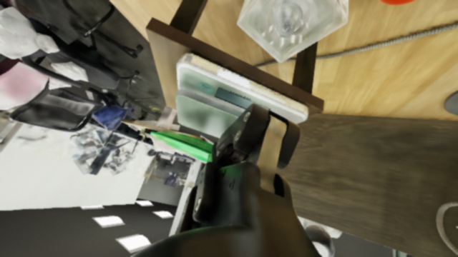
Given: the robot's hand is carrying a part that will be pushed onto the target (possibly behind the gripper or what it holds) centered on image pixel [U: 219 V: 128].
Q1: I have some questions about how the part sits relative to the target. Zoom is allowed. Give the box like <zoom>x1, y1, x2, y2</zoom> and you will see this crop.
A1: <zoom>130, 0, 350, 220</zoom>
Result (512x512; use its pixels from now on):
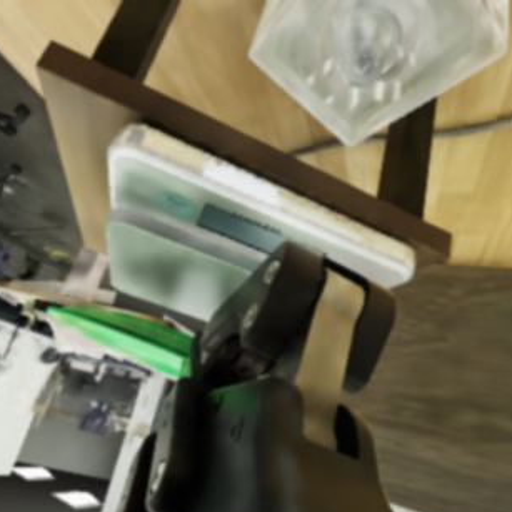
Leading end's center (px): (186, 349)
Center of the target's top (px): (208, 298)
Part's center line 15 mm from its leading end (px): (177, 369)
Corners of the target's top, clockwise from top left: (102, 216), (355, 314), (261, 340), (111, 288)
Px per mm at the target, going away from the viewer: 0.4
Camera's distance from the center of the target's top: 26.1 cm
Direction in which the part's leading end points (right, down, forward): [0.37, -0.88, 0.31]
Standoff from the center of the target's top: 43.0 mm
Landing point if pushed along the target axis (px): (204, 293)
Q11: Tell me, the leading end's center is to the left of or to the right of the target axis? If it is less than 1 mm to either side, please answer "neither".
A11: Left
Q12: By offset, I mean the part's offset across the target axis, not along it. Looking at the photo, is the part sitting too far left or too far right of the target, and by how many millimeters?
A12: Too far left, 4.0 mm
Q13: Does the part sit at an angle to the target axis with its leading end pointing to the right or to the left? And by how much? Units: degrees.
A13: Right, 6°
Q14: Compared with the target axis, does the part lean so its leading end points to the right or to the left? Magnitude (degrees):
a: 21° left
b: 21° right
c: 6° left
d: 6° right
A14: d
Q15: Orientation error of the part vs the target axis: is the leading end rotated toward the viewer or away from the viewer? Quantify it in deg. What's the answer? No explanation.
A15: 0°
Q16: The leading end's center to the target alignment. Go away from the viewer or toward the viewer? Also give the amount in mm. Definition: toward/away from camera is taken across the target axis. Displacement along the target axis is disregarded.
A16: Can't tell exactly from this view: somewhere between 7.0 mm away and 26.0 mm away. I'd look again from closer, or from another side.
